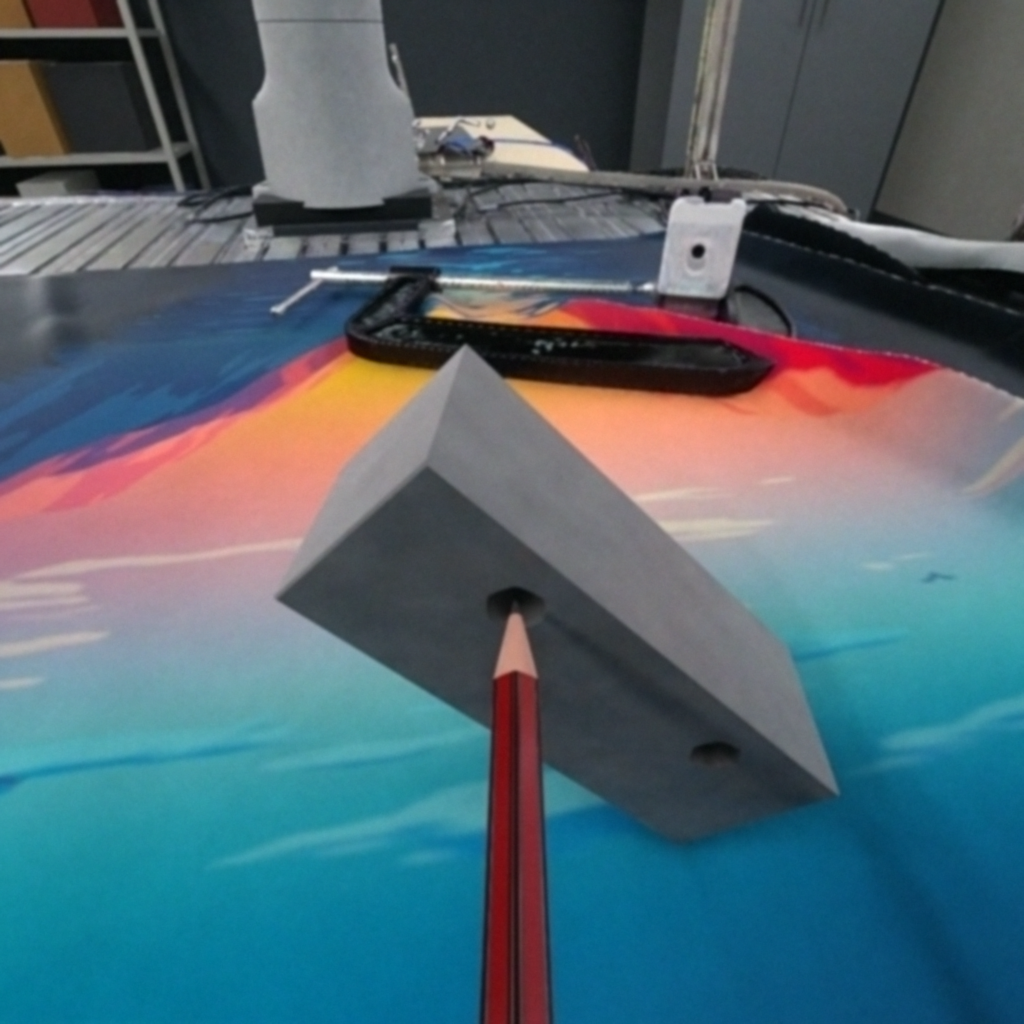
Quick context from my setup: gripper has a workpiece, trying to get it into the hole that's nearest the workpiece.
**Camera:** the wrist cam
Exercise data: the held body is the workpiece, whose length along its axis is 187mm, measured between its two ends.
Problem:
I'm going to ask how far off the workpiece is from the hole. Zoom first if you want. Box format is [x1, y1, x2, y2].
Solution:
[380, 530, 660, 810]
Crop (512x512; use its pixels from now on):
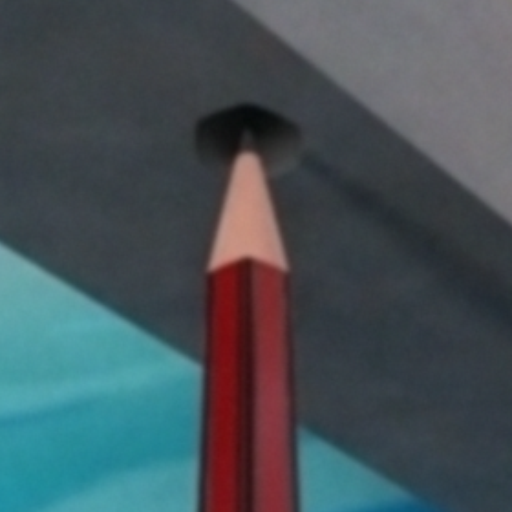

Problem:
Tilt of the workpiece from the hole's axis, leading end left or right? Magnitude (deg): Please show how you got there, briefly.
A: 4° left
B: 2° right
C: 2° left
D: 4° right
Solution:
Leading end at (247,130)
30 mm back along its center line: (248,410)
If it were straight, that would be at (217,436)
The difference has a component of 28.2 px right
At about 14.0 px/mm, that's 28.2 / 14.0 = 2.0 mm
Its back end leans asin(2.0 / 30) = 4° that way, so its leading end points left
Answer: A

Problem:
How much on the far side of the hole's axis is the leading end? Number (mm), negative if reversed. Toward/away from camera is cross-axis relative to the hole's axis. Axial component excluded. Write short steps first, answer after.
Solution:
Leading end at (247,130), hole at (248,144)
Gap along the axis ≈ 2.1 mm
Pushed straight in, it lands at (249,114)
Its miss has a component of 29.5 px closer to the camera
Scale that way ≈ 7.14 px/mm
Offset = 29.5 / 7.14 = 4.1 mm
Answer: -4.1

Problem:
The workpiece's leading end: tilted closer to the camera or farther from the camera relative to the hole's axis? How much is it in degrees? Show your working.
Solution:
Leading end at (247,130)
30 mm back along its center line: (248,410)
If it were straight, that would be at (217,436)
The difference has a component of 25.7 px closer to the camera
At about 7.29 px/mm, that's 25.7 / 7.29 = 3.5 mm
Its back end leans asin(3.5 / 30) = 7° that way, so its leading end points farther from the camera
Answer: farther, 7°

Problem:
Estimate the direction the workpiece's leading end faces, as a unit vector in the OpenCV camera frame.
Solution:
[0.00, -0.53, 0.85]

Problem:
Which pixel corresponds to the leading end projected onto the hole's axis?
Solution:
(246,160)
